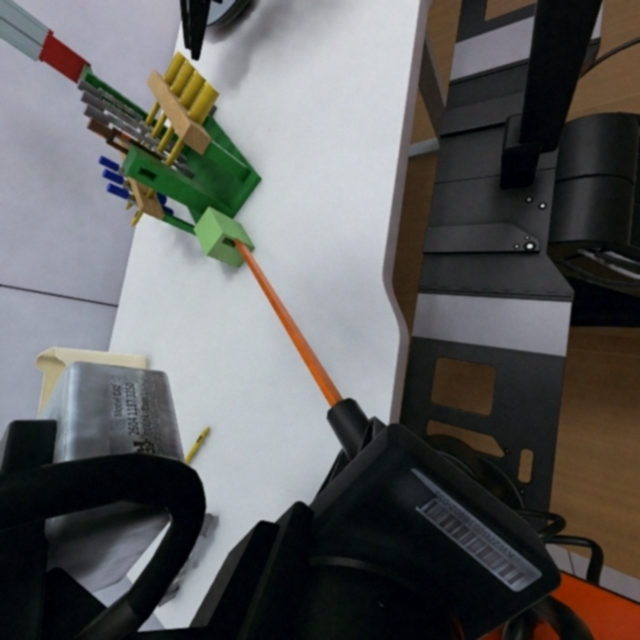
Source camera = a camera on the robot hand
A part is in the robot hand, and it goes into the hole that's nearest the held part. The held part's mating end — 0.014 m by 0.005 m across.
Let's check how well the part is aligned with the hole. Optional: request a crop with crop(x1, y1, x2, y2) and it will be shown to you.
crop(200, 200, 300, 300)
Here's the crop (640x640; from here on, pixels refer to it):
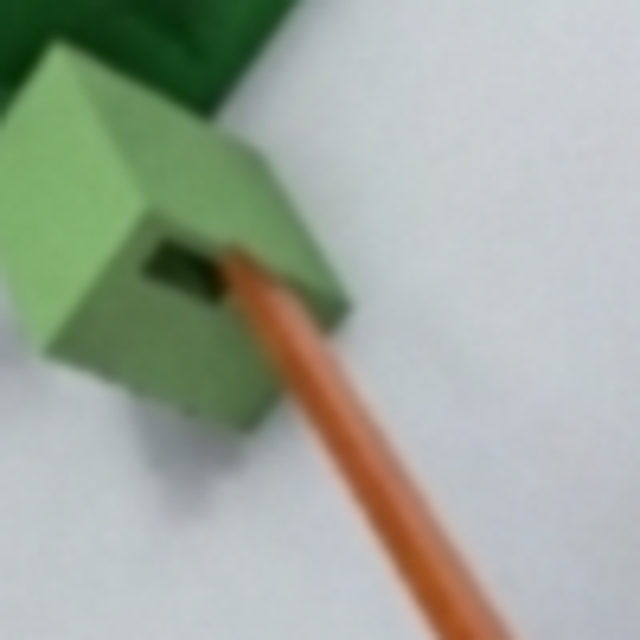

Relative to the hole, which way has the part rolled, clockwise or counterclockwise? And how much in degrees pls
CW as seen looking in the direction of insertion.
Clockwise, 8°

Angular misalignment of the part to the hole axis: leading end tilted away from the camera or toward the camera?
Away

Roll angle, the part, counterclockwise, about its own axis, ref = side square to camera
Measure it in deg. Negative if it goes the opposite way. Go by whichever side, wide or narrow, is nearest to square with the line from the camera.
+21
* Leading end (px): x=239, y=250
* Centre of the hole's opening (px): x=190, y=272
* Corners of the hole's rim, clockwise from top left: x=164, y=235, x=242, y=272, x=215, y=308, x=136, y=273
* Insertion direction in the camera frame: [-0.48, -0.73, 0.48]
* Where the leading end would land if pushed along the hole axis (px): x=237, y=246
